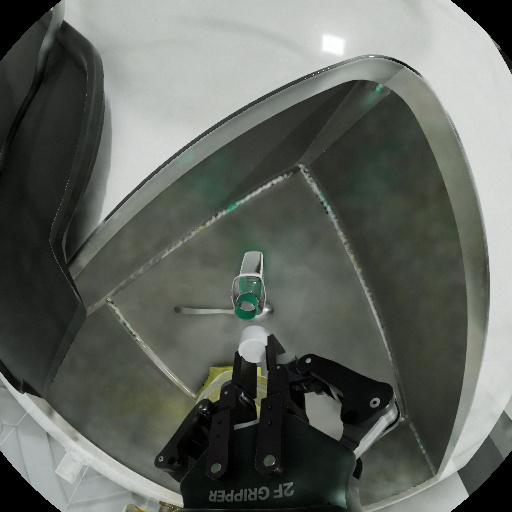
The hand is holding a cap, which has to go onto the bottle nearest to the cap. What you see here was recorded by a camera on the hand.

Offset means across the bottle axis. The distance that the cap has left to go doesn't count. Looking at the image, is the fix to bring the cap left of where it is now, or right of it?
The fix is to bring it left.
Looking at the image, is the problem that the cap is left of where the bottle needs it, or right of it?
It's right of it.
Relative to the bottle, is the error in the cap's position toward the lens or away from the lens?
Away from the lens
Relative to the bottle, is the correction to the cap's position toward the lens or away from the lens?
Toward the lens
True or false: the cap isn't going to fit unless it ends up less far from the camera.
True
